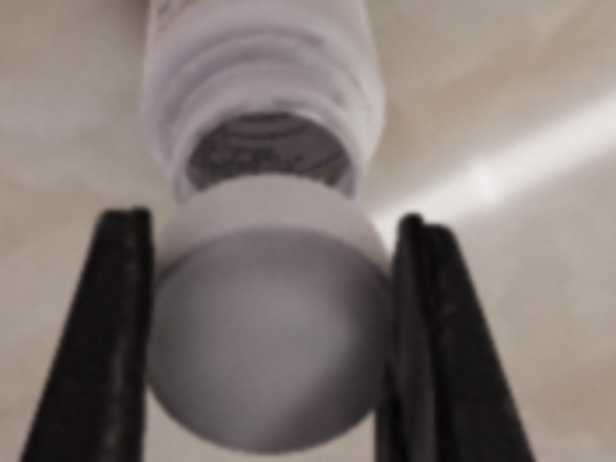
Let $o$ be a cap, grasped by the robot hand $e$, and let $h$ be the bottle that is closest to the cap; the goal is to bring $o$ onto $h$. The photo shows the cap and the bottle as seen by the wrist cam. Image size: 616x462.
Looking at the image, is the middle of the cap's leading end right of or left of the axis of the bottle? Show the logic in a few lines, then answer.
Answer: Leading end at (268,287), bottle at (268,185)
Gap along the axis ≈ 18.2 mm
Pushed straight on, it lands at (262,196)
Its miss has a component of 7.1 px left
Scale that way ≈ 7.87 px/mm
Offset = 7.1 / 7.87 = 0.9 mm
=> left

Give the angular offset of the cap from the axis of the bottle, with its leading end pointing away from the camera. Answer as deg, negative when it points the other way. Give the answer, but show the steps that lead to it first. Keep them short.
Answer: If it were straight, the cap would be seen about 39° from end-on
It's seen about 29° from end-on
Its rear end leans 39 - 29 = 10° toward the camera, so its leading end points away from the camera
=> +10
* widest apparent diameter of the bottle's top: 192 px
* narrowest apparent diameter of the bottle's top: 158 px
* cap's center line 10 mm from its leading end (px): (271,332)
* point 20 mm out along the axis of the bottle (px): (275,285)
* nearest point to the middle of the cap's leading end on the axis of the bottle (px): (275,275)
